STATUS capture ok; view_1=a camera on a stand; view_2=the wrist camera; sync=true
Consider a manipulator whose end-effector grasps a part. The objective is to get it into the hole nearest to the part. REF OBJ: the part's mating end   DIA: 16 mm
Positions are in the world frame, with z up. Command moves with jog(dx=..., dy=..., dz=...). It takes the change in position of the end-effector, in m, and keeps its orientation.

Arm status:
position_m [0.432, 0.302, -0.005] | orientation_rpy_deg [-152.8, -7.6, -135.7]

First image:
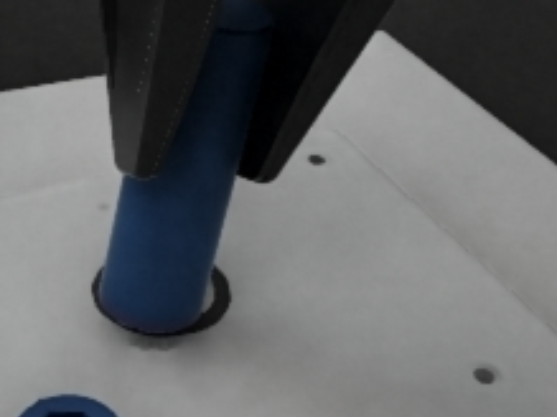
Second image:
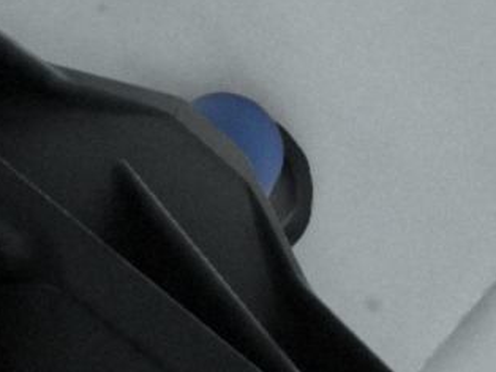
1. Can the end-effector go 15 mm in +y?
jog(dx=0.000, dy=0.015, dz=0.000)
